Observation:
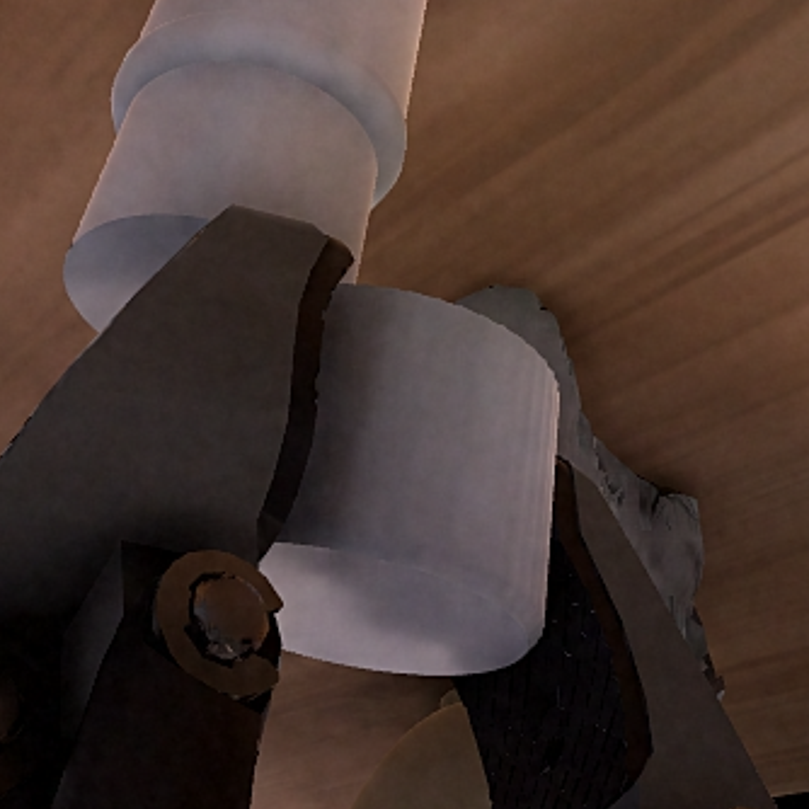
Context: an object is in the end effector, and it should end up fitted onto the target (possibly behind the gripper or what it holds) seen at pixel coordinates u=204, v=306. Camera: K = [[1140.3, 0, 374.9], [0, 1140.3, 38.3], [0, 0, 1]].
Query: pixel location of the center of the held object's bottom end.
(386, 376)
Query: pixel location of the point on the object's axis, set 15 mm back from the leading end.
(361, 517)
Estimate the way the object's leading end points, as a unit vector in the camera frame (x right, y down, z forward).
[0.17, -0.72, 0.67]
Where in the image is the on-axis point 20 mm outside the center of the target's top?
(151, 478)
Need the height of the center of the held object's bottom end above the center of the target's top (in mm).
5 mm
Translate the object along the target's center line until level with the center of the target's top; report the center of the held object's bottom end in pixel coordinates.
(392, 338)
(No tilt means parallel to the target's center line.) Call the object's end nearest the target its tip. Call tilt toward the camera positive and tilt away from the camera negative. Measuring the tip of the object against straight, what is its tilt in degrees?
+4°
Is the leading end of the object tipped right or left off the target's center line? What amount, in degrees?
Right, 1°
